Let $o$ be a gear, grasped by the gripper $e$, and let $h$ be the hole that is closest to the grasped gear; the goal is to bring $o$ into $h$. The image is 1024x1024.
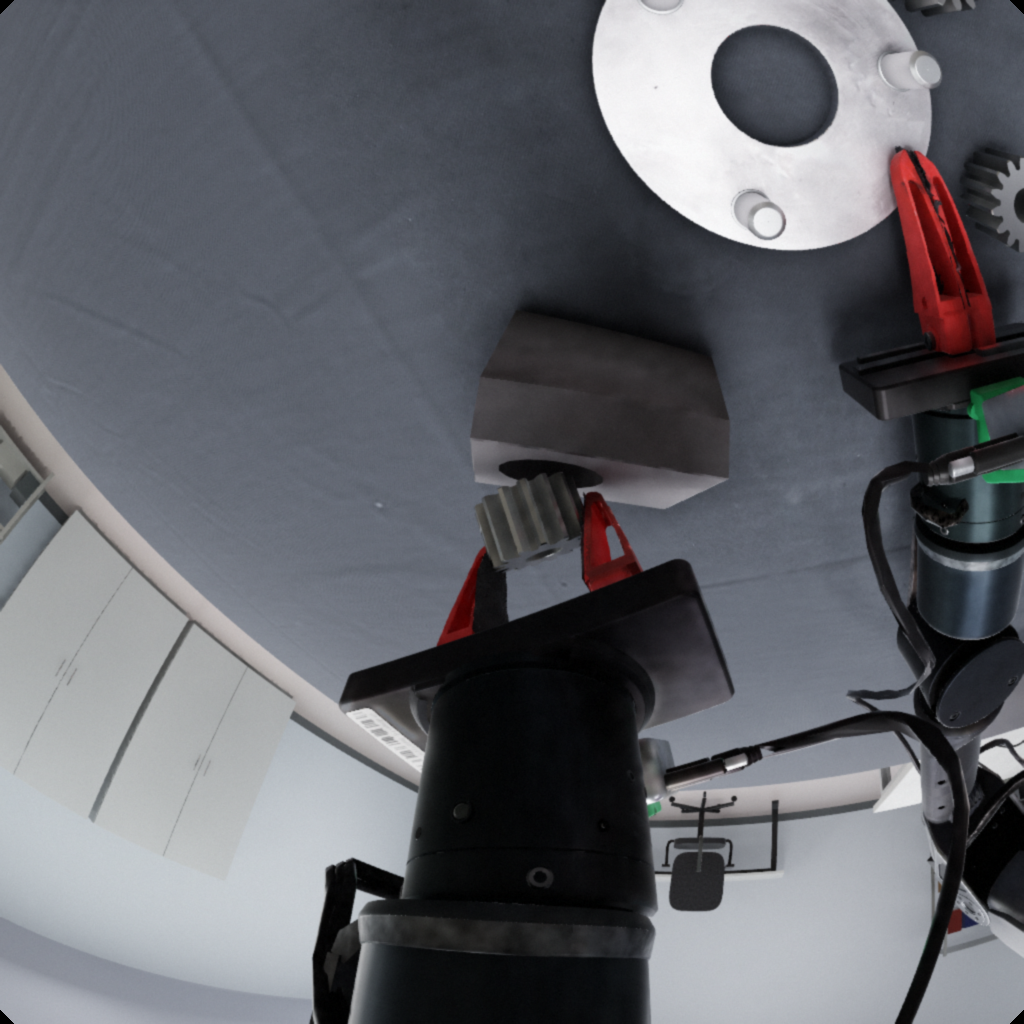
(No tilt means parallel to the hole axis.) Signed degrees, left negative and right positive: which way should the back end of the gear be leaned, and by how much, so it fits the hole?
-25°

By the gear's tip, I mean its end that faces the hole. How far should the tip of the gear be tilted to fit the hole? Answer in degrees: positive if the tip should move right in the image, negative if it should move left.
+25°

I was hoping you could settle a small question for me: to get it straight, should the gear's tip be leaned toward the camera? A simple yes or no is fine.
Yes

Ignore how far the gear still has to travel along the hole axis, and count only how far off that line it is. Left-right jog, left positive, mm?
-10 mm

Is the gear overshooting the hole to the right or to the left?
left

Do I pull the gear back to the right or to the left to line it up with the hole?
right
